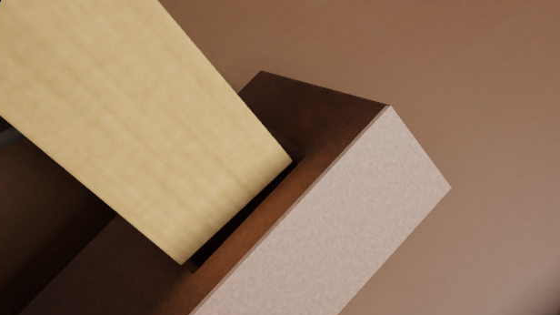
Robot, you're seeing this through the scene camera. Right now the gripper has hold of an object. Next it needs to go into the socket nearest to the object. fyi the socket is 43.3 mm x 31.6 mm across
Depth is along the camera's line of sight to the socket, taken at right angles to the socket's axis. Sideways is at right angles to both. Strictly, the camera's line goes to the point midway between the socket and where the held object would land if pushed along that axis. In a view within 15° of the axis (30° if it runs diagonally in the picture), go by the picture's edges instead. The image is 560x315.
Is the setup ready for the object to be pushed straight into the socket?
Not yet. Tilt the object's tail end 9° further from the camera, pivoting on its leading end. Twist it 6° anticlockwise, as seen from its tail end. Move the object 1.7 mm to the right. Then guide it straight in.
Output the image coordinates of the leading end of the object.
[219, 190]
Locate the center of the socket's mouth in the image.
[231, 193]
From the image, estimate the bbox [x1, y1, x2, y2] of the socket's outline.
[160, 126, 312, 275]
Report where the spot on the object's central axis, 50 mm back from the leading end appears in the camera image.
[86, 57]
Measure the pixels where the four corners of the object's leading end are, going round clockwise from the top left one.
[152, 215], [252, 123], [294, 161], [181, 266]
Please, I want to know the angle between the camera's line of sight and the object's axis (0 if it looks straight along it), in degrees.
56°
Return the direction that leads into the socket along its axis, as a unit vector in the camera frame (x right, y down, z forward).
[0.60, 0.66, 0.46]
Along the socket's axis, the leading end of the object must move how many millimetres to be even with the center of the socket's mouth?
3.4 mm
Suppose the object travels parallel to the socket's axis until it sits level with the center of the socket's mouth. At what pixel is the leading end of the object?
[227, 198]
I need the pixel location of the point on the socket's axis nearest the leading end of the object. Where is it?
[223, 185]
